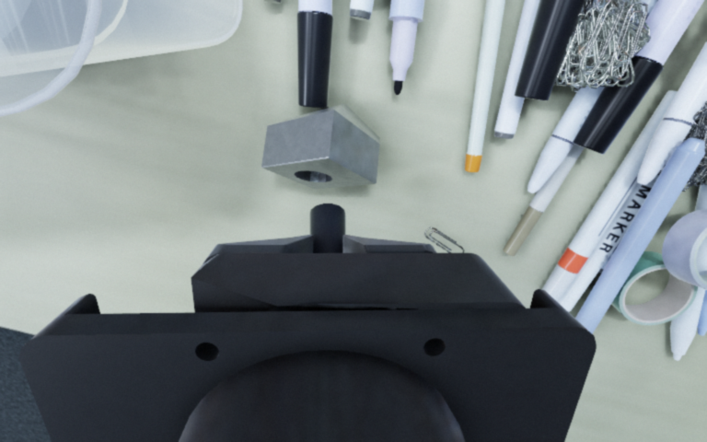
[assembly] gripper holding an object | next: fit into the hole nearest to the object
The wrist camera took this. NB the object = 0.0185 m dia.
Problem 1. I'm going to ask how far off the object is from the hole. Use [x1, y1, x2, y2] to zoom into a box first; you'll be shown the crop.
[250, 170, 390, 310]
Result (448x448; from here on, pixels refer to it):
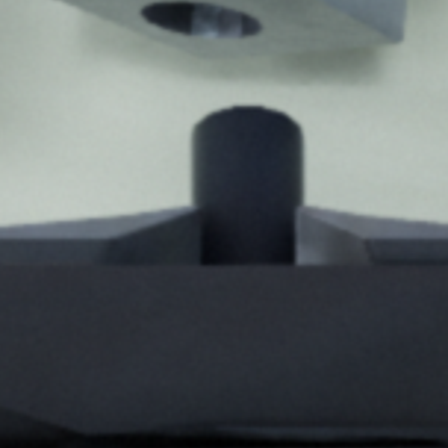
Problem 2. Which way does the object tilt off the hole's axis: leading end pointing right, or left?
Left
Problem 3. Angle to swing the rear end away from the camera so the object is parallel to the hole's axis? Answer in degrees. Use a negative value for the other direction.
+24
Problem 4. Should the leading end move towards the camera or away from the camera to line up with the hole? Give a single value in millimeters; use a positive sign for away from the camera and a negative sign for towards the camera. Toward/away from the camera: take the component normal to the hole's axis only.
-4
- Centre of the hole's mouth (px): (201, 20)
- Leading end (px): (247, 137)
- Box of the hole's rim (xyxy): [140, 1, 261, 38]
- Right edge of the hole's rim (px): (263, 28)
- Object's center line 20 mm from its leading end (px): (248, 248)
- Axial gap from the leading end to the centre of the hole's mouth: 17 mm
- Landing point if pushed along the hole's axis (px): (258, 35)
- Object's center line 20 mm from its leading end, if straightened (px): (233, 262)
